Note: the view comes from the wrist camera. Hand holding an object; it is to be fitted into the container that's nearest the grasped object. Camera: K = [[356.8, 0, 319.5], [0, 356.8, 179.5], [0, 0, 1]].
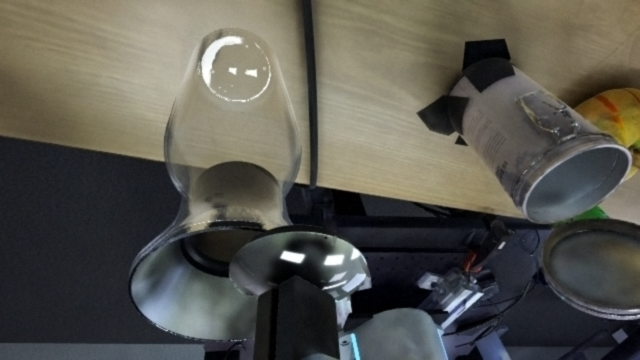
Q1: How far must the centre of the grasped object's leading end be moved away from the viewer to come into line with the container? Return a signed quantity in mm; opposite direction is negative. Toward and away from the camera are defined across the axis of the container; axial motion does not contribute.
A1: 26
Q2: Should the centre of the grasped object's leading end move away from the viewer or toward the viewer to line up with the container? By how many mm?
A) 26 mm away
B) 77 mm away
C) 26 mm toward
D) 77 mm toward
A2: A
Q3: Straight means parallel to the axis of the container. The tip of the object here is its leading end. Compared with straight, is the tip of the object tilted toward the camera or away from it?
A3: The tip is tilted 4.7° toward the camera.
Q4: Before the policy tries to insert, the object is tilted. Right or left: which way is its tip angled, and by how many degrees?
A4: Right, 6.5 degrees
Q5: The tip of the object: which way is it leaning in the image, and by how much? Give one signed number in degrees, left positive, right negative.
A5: -6.5°
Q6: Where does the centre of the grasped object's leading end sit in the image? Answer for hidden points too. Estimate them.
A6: (298, 258)
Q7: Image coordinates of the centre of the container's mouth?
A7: (232, 293)
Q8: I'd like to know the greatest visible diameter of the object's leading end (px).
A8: 115
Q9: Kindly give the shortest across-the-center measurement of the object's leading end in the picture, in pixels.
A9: 67
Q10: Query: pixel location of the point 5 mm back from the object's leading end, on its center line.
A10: (298, 269)
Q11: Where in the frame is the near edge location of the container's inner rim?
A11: (223, 229)
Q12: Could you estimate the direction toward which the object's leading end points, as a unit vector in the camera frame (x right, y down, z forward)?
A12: [-0.04, -0.68, 0.73]
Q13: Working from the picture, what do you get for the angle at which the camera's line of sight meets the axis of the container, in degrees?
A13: 55.5
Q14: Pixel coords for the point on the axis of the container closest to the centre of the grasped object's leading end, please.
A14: (232, 304)
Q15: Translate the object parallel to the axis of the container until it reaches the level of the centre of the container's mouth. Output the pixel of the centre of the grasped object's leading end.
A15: (297, 248)
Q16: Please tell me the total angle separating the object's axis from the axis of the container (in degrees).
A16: 8.0
